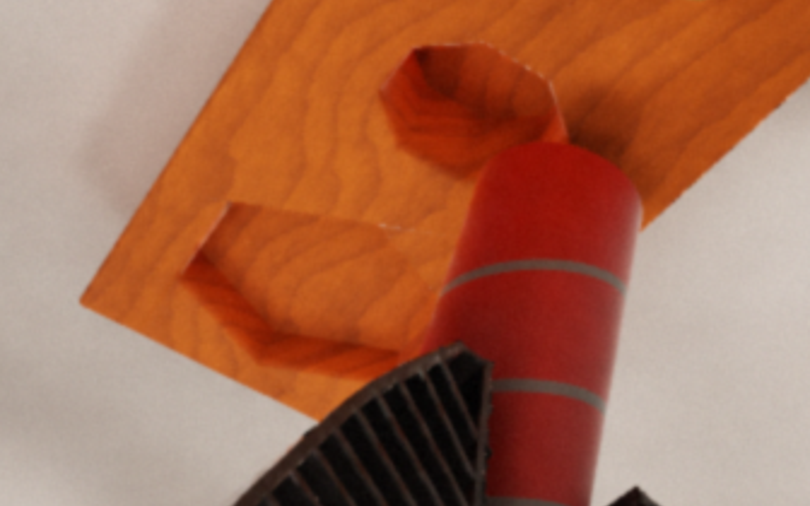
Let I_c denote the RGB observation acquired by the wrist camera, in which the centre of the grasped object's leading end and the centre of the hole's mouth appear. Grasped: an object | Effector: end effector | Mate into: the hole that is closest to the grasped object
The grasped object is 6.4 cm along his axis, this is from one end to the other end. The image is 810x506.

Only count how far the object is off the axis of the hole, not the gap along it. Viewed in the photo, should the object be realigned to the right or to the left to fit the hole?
Left
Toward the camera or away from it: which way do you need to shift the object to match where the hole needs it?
Toward
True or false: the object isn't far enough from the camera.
False
